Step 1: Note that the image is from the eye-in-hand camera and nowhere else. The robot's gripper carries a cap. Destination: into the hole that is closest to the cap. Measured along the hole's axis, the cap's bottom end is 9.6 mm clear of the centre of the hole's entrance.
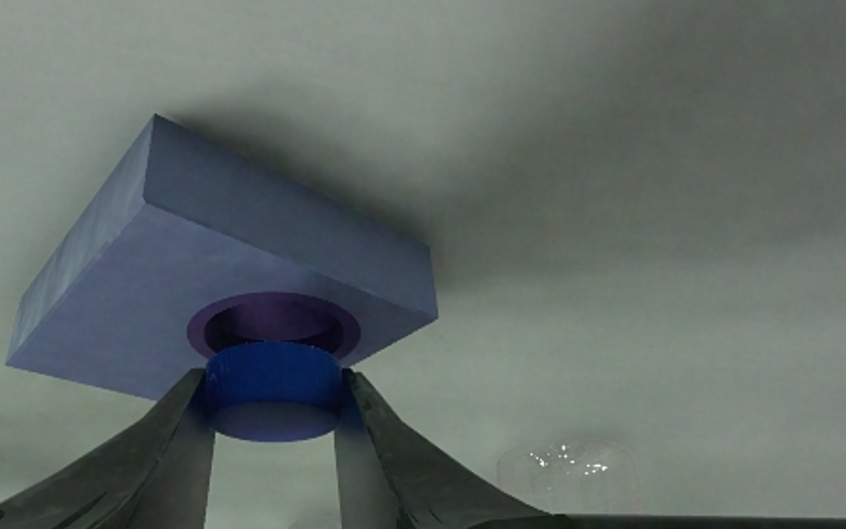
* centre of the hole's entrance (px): (274, 337)
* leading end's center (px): (274, 370)
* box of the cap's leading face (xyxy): [205, 341, 342, 395]
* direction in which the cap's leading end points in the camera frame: [-0.01, -0.87, 0.49]
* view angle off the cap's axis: 67°
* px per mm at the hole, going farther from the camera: 2.0
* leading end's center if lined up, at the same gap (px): (273, 374)
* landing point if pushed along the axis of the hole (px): (275, 332)

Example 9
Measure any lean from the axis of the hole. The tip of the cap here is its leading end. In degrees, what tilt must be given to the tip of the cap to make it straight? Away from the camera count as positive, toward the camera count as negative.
+2°

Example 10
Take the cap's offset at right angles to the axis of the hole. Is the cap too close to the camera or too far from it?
Too close

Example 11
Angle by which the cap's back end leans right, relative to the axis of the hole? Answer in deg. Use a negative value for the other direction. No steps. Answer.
-1
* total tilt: 2°
